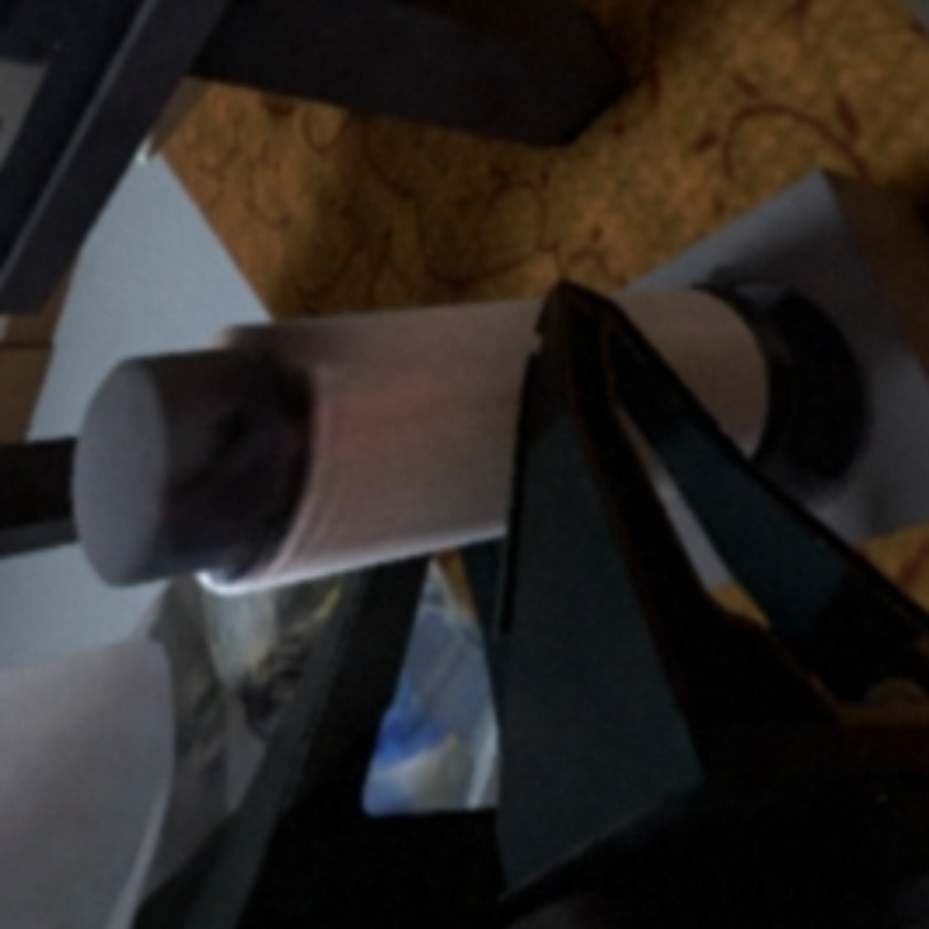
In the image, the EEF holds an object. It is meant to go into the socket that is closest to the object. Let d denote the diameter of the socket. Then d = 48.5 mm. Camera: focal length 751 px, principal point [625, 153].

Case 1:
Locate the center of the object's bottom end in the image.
[703, 382]

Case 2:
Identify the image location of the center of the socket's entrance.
[761, 392]

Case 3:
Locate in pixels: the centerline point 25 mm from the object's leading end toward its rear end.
[645, 391]

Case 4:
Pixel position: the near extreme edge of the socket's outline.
[860, 375]

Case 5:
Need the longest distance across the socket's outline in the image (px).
227

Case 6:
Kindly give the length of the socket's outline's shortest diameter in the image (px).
186

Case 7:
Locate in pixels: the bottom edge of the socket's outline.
[785, 508]

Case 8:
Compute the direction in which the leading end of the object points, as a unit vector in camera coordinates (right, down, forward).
[0.57, 0.16, 0.80]

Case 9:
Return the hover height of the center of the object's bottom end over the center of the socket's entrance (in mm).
2

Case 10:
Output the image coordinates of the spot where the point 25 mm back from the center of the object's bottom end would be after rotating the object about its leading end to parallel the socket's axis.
[638, 392]

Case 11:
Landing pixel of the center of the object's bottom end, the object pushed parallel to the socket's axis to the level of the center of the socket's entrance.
[708, 381]

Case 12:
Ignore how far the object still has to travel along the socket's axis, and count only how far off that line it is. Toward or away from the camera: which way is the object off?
Away from the camera

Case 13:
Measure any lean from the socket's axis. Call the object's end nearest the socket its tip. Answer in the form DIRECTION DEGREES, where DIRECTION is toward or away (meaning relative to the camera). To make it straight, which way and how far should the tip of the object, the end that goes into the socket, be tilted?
toward 4.7

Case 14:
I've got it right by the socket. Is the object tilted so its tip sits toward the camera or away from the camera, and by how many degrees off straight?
Tip away from the camera, 4.7°
